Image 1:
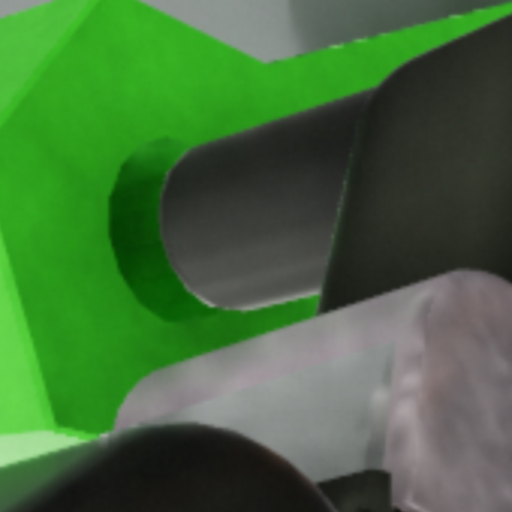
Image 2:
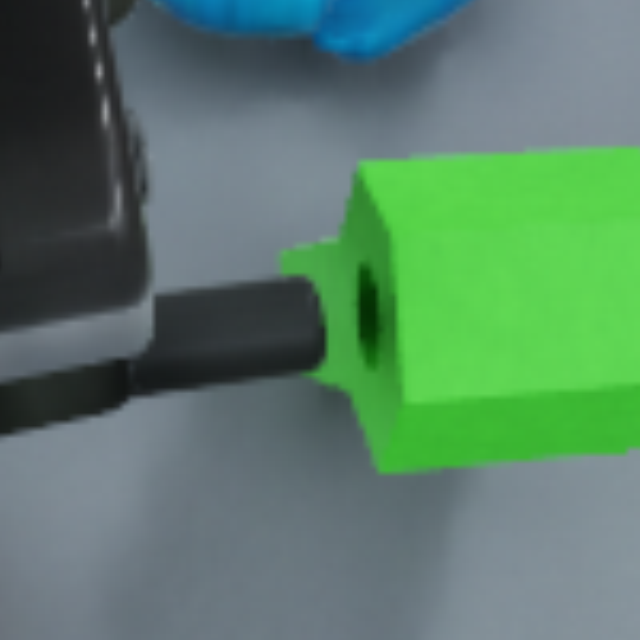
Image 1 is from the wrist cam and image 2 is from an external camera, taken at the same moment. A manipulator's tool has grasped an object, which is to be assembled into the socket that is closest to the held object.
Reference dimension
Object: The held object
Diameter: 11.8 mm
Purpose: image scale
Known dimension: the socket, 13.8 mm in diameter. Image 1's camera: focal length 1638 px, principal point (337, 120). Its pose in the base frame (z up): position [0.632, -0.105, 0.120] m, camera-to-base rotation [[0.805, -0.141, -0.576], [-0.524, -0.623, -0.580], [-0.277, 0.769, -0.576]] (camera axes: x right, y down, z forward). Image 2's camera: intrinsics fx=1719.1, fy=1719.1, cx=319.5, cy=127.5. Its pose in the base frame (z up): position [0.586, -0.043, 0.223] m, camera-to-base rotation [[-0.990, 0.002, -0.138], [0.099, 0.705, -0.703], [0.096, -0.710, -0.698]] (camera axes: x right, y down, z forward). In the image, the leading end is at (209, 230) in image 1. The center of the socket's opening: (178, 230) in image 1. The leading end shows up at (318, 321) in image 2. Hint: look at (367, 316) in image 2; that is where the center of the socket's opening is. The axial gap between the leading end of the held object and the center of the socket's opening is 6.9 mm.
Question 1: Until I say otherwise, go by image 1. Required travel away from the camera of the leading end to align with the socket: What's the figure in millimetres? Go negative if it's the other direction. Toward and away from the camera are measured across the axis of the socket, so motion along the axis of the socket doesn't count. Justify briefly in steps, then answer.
Image 1: leading end at (209, 230), socket at (178, 230)
Image 2: leading end at (318, 321), socket at (367, 316)
Let g be the gap along the axis, d the offset away from image 1's camera, and s the offset downward in image 1
s ≈ 0.5 mm
In image 1 it looks 2.1 mm out along the axis: 0.72 g + 0.7 d = 2.1
In image 2 it looks 5.9 mm out along the axis: 0.98 g + 0.2 d - 0.03 s = 5.9
Solving: g = 6.9 mm, d = -4.1 mm
So: 4.1

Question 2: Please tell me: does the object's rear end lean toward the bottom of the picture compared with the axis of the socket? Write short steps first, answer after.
Leading end at (209, 230)
10 mm back along its center line: (315, 200)
If it were straight, that would be at (318, 209)
The difference has a component of 9.1 px toward the top of the picture
At about 15.22 px/mm, that's 9.1 / 15.22 = 0.6 mm
Its rear end leans asin(0.6 / 10) = 3° that way, so its leading end points toward the bottom of the picture
So: no
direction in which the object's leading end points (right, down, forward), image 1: [-0.74, 0.24, 0.63]
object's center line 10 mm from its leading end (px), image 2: (236, 332)
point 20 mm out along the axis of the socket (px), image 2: (206, 328)
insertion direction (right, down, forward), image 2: [0.98, -0.05, 0.19]
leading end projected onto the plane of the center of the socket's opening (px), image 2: (375, 317)
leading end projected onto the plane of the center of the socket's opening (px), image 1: (140, 244)

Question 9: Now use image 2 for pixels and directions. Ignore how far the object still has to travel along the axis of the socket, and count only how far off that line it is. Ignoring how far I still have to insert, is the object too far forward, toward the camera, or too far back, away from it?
It's too far forward.

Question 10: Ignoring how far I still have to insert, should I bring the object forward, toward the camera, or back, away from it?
I should bring it back.
